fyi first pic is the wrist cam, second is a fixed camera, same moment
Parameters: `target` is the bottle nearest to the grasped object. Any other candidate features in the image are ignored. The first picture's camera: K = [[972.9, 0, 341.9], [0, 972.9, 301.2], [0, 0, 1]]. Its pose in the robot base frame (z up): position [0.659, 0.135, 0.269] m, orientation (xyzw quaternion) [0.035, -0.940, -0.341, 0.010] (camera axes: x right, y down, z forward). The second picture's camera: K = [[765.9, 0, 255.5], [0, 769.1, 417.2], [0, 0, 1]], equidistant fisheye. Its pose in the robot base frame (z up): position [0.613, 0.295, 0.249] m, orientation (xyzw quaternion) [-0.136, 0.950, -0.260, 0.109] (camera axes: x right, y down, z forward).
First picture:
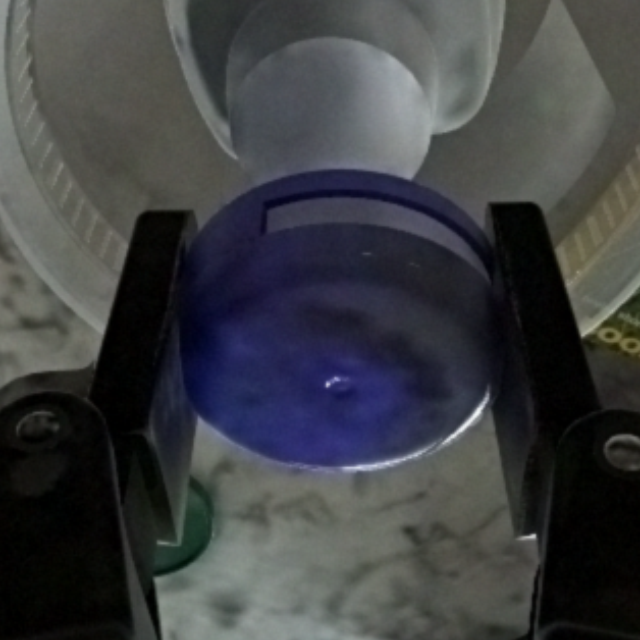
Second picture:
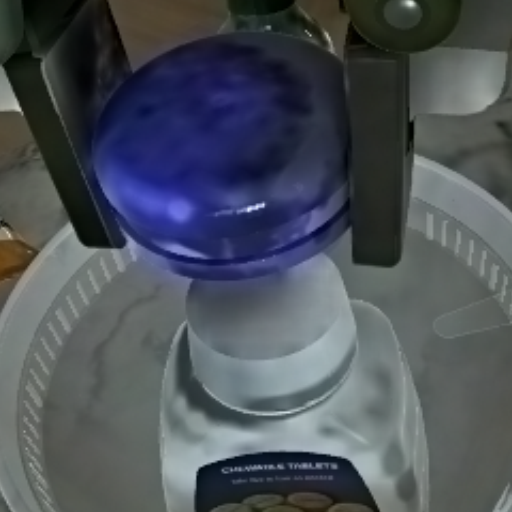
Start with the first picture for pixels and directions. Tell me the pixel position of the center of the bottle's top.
[330, 131]
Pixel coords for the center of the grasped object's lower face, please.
[341, 292]
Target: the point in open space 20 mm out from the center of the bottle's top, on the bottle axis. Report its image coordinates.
[328, 206]
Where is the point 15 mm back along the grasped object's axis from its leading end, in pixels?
[341, 383]
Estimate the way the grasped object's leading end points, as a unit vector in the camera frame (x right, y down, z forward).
[0.00, -0.71, 0.70]
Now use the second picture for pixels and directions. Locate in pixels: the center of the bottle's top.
[263, 294]
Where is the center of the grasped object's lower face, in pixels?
[241, 177]
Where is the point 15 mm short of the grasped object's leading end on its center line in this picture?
[222, 104]
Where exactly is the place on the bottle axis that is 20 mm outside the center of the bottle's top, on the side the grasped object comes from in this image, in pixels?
[248, 218]
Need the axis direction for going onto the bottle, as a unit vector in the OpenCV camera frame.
[0.14, 0.52, 0.84]
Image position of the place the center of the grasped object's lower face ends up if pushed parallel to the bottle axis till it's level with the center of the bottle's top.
[268, 312]
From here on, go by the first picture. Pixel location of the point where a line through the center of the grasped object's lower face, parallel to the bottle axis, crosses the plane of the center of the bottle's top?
[342, 156]
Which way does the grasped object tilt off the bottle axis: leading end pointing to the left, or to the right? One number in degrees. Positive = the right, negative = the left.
0
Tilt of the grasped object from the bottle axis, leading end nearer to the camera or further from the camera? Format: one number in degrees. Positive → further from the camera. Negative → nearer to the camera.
-6
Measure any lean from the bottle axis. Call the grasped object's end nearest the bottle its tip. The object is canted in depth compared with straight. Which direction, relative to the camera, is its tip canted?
Toward the camera
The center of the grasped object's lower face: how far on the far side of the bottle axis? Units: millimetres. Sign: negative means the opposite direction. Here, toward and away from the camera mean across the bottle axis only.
4.2
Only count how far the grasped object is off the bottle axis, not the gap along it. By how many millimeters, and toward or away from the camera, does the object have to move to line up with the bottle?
4.2 mm toward the camera.
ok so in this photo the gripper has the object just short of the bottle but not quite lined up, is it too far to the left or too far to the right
too far to the right
